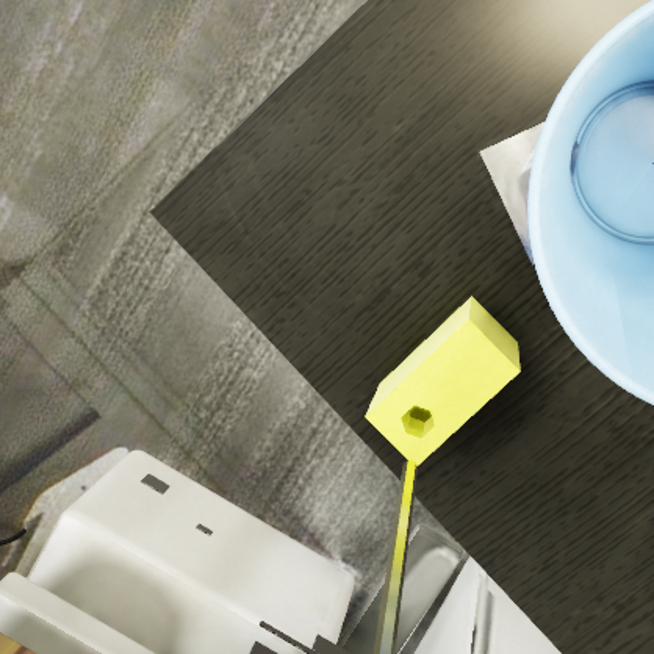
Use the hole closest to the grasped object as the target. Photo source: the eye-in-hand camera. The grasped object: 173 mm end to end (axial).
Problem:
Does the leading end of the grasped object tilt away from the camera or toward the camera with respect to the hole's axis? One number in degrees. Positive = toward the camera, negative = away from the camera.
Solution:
8
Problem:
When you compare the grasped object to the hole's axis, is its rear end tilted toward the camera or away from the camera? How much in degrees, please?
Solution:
away, 8°
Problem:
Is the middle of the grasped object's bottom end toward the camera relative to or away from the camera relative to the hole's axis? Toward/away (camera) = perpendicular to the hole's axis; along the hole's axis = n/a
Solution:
away
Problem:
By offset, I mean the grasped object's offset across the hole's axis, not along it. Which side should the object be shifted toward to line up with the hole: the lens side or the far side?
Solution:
the lens side
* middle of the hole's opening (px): (417, 421)
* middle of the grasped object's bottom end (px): (410, 464)
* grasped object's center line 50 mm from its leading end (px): (391, 561)
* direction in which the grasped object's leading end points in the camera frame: [0.09, -0.33, 0.94]
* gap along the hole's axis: 16 mm
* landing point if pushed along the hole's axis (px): (415, 447)
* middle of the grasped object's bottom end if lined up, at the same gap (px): (413, 437)
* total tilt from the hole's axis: 8°
